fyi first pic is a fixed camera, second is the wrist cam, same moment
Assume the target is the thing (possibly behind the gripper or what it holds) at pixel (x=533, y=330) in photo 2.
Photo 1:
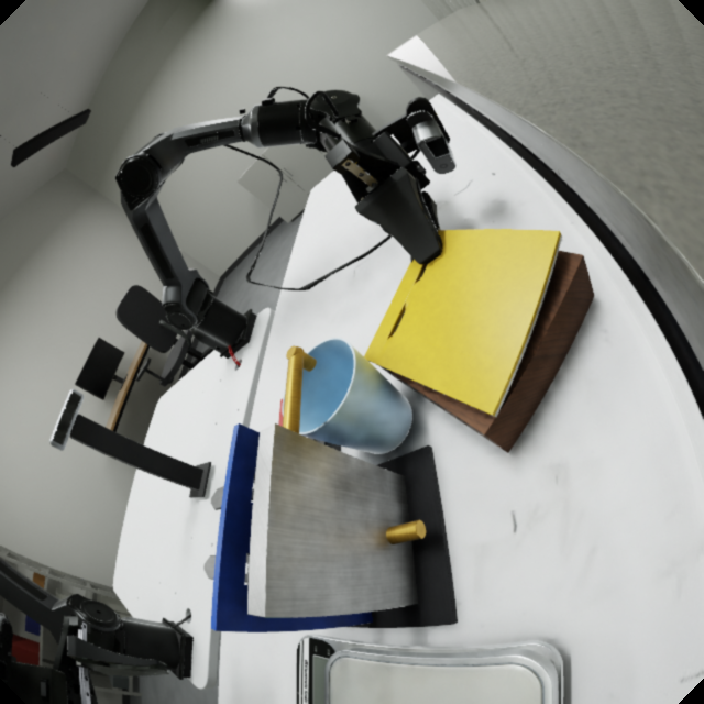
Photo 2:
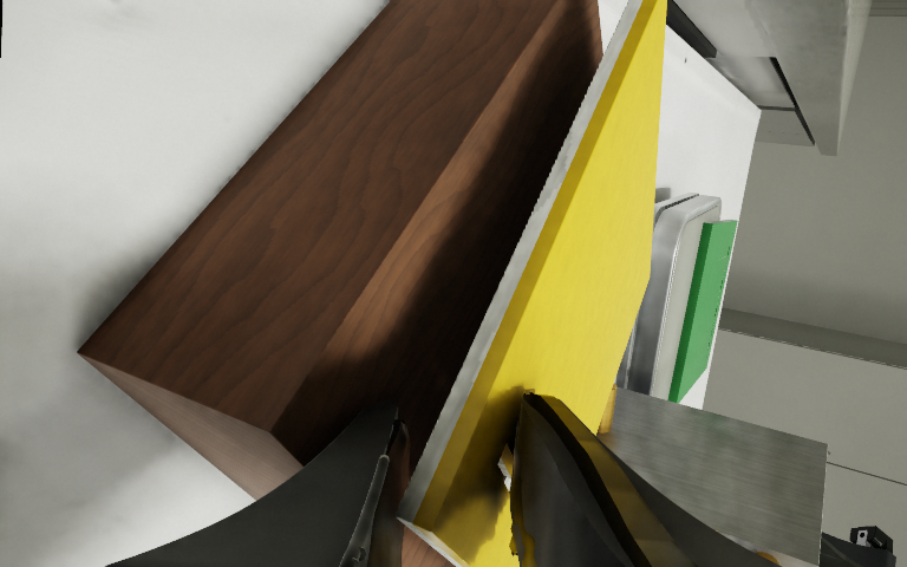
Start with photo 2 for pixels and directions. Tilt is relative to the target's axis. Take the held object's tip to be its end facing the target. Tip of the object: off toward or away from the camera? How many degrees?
Toward, 6°
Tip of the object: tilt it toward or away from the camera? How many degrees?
Away, 6°
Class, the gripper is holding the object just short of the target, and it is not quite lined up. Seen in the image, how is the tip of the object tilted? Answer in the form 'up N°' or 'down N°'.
up 2°
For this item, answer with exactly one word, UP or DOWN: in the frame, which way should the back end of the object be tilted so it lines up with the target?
UP
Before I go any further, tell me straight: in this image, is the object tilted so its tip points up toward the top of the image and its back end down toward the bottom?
Yes
